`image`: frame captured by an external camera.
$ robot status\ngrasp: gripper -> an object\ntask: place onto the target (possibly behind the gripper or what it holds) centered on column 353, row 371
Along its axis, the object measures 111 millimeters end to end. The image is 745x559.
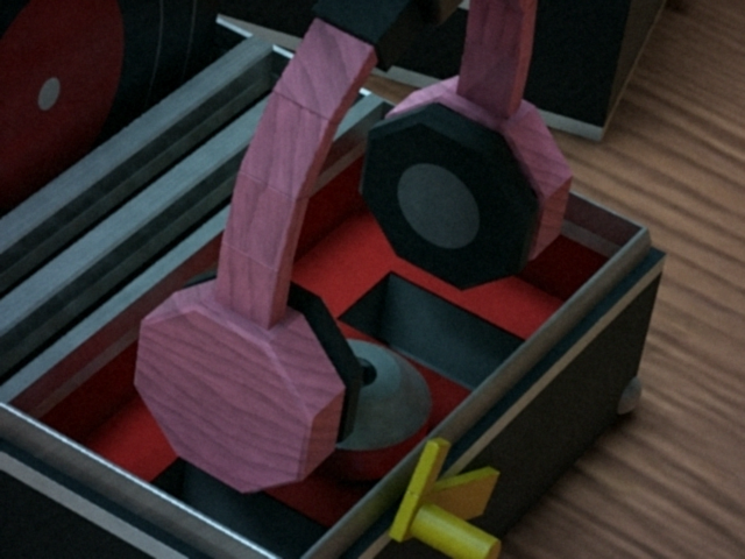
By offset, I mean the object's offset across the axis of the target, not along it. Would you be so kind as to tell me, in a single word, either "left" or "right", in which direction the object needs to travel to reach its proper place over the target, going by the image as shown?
right
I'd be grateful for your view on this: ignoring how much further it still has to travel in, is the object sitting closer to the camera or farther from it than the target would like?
closer
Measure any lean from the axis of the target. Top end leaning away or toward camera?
toward
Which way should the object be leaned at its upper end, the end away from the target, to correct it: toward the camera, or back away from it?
Back away from it
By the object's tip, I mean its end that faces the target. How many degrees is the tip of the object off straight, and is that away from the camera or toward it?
2.0°, away from the camera
